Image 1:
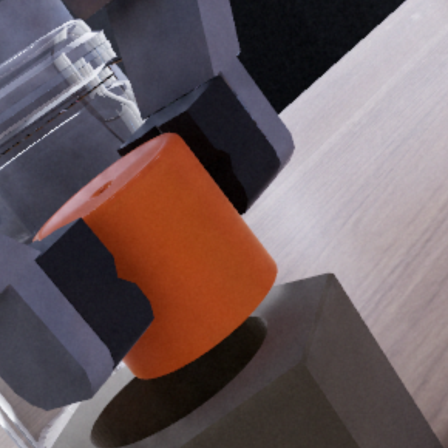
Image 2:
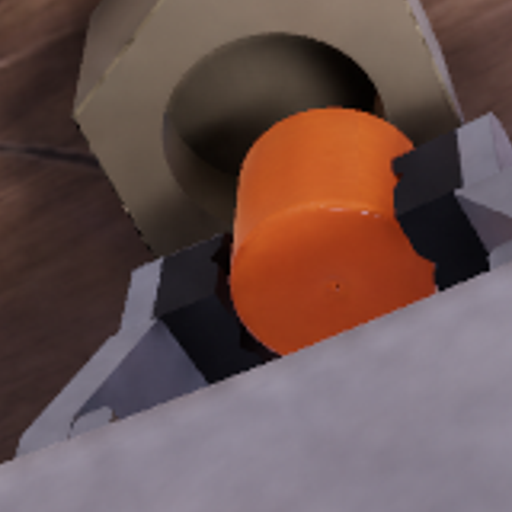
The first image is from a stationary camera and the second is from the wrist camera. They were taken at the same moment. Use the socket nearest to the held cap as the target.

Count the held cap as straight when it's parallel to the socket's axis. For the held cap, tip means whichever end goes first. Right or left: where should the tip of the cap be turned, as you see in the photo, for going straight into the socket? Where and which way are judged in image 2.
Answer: left
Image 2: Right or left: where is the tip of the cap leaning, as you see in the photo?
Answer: right
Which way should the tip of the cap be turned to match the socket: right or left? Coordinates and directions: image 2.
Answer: Left
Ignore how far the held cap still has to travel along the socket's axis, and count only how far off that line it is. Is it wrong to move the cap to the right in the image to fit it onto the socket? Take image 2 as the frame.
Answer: Yes
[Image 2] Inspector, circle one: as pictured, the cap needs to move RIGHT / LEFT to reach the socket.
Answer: Left
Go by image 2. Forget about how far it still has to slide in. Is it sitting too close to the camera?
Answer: No
